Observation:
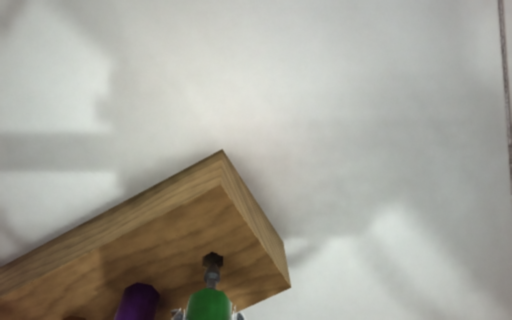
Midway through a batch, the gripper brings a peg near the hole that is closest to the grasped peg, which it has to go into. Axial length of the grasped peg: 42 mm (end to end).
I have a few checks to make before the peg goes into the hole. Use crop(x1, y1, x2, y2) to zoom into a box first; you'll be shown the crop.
crop(160, 210, 270, 320)
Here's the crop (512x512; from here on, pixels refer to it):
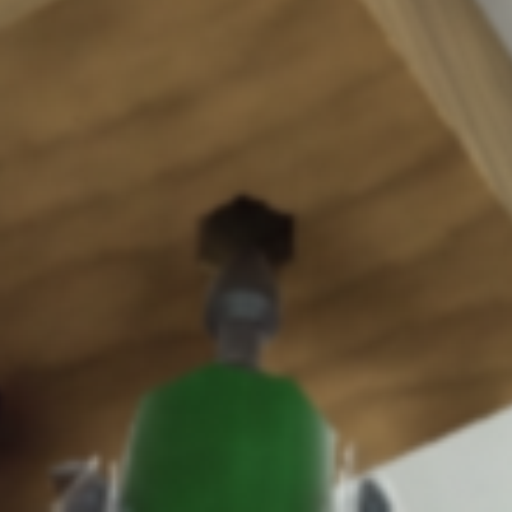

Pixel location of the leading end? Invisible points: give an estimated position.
(248, 254)

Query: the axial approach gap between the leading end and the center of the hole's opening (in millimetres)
4.1

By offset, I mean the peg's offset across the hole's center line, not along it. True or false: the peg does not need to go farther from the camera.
False

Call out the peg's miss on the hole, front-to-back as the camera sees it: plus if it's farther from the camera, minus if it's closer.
-2.3 mm

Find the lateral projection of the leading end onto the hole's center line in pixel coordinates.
(242, 282)

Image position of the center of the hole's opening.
(245, 240)

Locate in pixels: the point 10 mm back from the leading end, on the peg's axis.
(237, 365)

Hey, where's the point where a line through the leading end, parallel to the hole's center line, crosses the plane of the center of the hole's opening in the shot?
(251, 213)

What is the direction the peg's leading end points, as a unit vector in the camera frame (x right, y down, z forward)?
[-0.03, -0.43, 0.90]
